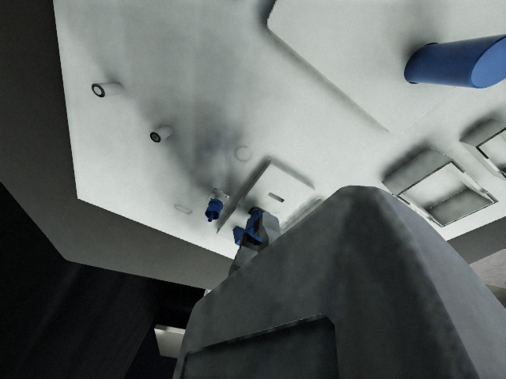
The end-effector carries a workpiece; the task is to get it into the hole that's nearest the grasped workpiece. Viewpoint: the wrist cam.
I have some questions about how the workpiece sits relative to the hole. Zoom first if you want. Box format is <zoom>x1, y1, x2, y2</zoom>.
<zoom>220, 180, 320, 280</zoom>
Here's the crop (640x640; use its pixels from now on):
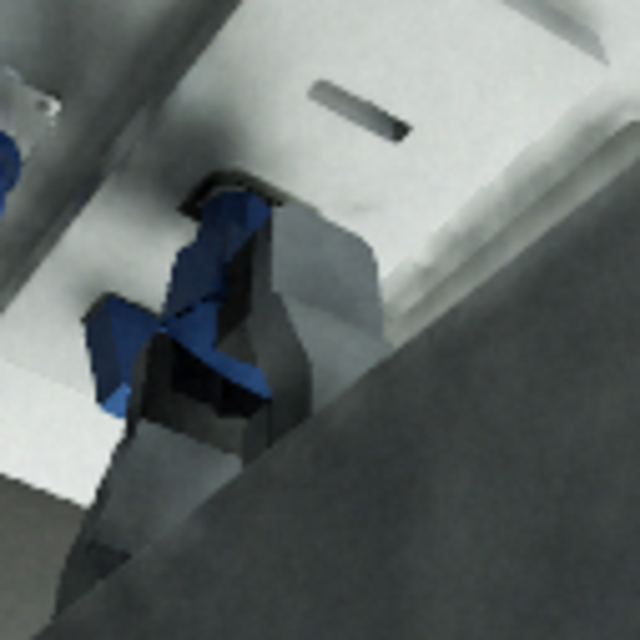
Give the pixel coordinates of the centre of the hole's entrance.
(257, 214)
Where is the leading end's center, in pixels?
(256, 224)
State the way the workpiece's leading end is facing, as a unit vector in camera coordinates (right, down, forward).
[0.14, -0.58, 0.80]
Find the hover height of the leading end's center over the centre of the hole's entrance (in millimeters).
2.2 mm
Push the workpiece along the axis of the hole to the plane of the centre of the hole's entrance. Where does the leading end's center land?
(257, 214)
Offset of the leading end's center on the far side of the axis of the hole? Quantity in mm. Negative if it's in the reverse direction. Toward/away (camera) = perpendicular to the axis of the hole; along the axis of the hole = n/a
-0.1
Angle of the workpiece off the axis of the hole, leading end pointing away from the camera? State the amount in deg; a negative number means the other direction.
1
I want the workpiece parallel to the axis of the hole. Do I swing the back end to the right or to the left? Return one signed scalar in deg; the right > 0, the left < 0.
3
